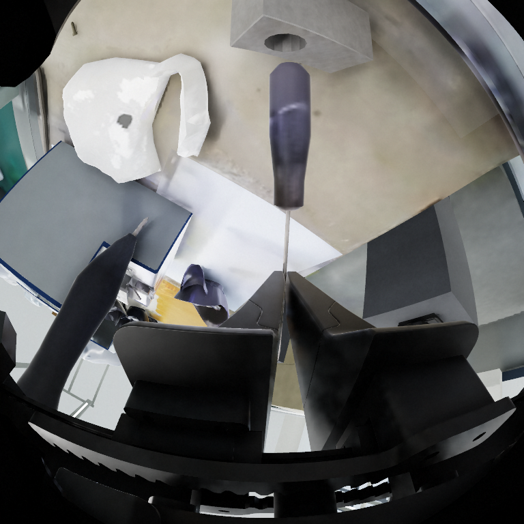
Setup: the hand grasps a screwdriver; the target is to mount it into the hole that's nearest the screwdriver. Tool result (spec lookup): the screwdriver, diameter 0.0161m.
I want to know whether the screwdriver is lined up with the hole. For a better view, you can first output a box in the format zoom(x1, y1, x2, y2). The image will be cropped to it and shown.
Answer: zoom(220, 0, 450, 230)
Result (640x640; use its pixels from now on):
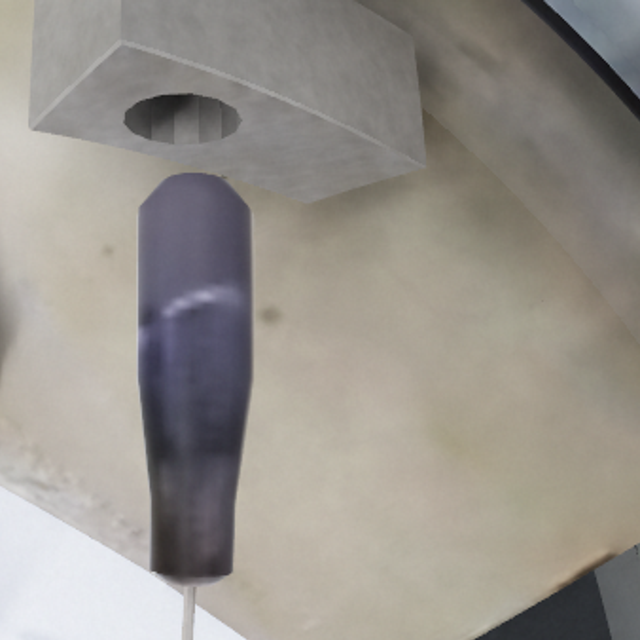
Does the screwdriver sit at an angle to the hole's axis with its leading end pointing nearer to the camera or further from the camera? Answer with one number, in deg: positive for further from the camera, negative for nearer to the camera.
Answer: -1.8
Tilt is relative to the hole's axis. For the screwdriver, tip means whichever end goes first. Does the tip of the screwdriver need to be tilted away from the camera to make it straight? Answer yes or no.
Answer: yes
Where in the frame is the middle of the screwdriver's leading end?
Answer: [195, 184]
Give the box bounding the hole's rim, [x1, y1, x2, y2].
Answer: [124, 93, 240, 144]
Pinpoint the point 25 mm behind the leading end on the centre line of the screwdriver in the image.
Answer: [194, 350]
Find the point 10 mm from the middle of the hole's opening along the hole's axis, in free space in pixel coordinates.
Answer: [183, 178]
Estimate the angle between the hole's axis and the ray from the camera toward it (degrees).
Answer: 61.0
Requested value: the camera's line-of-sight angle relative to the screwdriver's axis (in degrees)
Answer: 67.9
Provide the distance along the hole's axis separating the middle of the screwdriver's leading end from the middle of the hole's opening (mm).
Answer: 11.1
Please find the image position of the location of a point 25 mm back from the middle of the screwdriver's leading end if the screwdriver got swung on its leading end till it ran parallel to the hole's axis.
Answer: [195, 349]
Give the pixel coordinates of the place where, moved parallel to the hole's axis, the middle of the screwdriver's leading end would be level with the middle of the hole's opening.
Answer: [194, 120]
